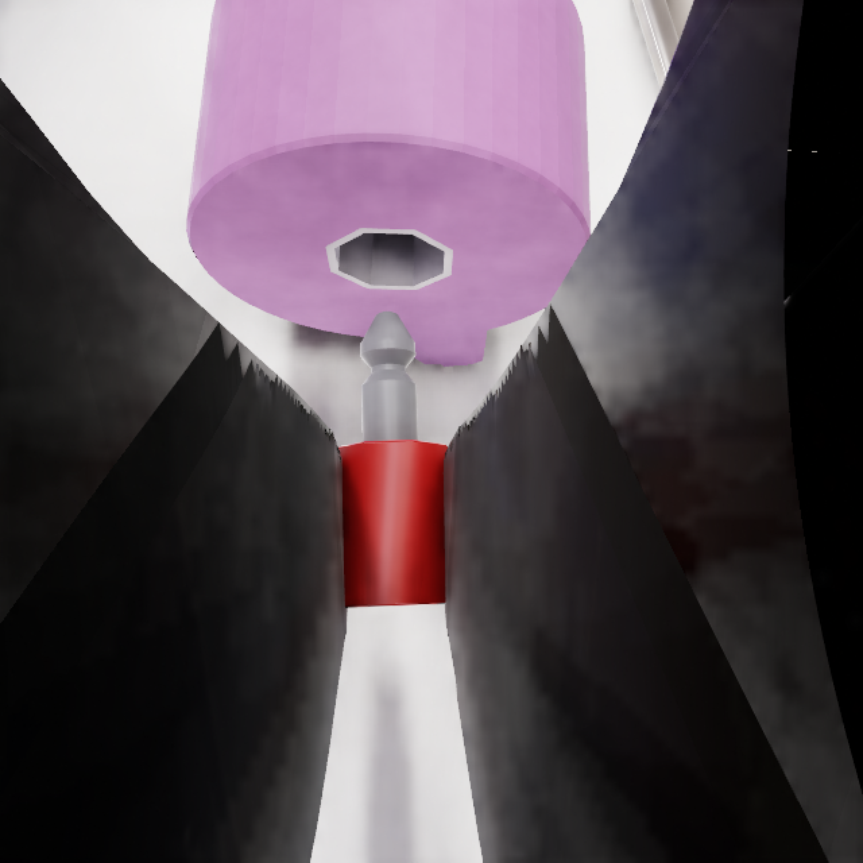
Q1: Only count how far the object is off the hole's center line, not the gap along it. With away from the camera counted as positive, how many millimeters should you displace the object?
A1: 3.8 mm
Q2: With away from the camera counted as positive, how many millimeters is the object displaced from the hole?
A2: -3.8 mm
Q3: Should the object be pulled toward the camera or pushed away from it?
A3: pushed
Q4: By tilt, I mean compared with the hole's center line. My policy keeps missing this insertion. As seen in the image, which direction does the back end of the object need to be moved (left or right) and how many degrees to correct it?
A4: Left, 4 degrees
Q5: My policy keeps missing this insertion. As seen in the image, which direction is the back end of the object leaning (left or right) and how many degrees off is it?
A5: Right, 4 degrees
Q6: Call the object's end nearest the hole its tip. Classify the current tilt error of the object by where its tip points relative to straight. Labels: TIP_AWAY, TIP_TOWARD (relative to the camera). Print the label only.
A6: TIP_TOWARD
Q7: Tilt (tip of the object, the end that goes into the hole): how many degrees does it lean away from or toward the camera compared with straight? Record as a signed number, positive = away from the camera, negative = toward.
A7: -7°
